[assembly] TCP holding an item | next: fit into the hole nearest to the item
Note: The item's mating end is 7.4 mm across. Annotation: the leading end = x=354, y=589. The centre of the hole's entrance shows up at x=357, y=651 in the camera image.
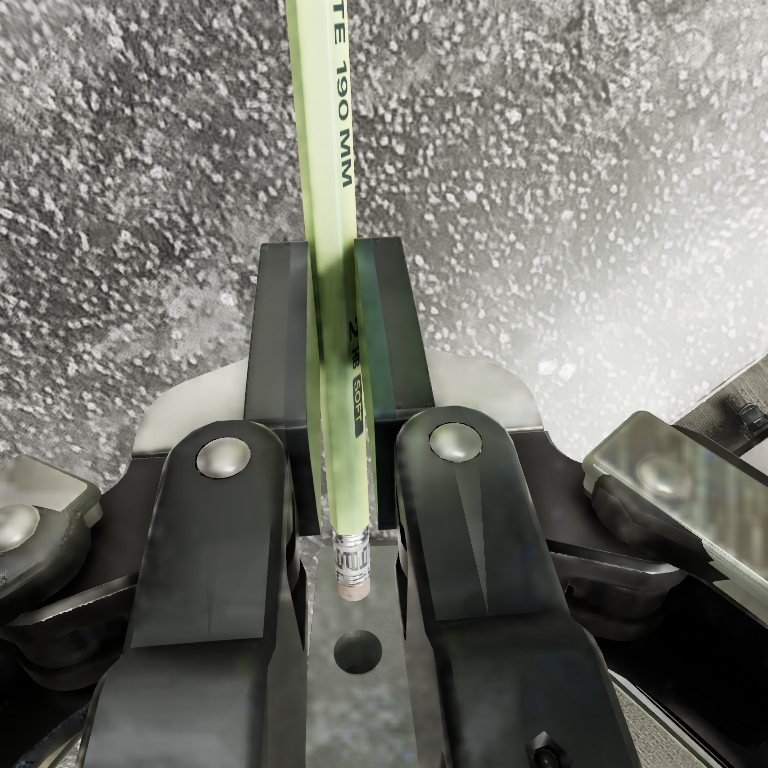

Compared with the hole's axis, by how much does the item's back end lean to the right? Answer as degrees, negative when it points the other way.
0.6
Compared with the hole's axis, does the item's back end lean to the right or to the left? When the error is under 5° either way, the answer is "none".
none
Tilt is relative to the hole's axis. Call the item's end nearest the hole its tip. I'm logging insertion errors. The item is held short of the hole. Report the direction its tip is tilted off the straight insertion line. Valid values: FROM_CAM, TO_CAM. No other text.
TO_CAM
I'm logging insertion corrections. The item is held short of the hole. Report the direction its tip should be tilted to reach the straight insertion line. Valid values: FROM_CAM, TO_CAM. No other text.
FROM_CAM
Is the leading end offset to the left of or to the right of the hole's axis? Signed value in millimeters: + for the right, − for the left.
0
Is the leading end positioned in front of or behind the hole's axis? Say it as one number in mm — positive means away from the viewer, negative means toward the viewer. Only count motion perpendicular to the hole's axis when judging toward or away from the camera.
-7
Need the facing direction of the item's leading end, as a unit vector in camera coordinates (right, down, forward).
[0.02, 0.84, 0.54]
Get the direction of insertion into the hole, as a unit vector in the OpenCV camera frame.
[0.02, 0.79, 0.61]
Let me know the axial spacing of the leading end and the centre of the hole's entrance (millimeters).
34
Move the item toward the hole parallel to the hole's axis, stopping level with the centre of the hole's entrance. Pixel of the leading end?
x=360, y=676
